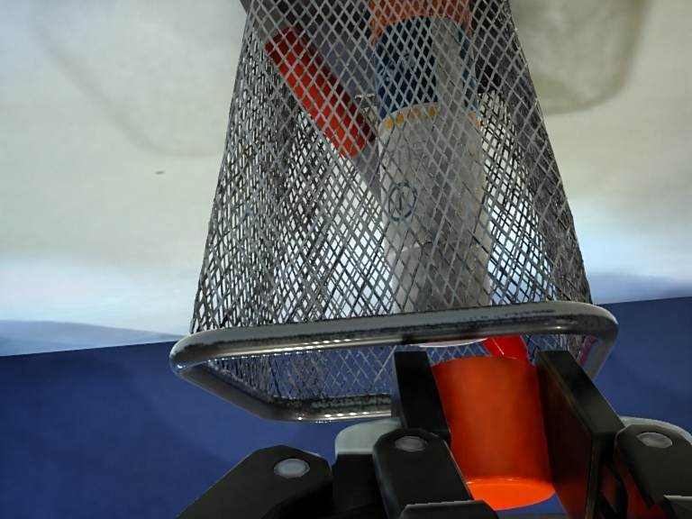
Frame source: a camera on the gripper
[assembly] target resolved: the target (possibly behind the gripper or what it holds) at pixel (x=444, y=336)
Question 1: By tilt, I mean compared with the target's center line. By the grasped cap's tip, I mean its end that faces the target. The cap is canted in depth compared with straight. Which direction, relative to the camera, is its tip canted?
Away from the camera
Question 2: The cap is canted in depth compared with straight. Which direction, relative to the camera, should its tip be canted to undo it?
Toward the camera
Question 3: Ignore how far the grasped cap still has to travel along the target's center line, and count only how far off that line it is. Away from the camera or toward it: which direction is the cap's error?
Toward the camera.
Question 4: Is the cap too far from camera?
No
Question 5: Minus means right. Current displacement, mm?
-6.1 mm
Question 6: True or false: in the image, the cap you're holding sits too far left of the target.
False
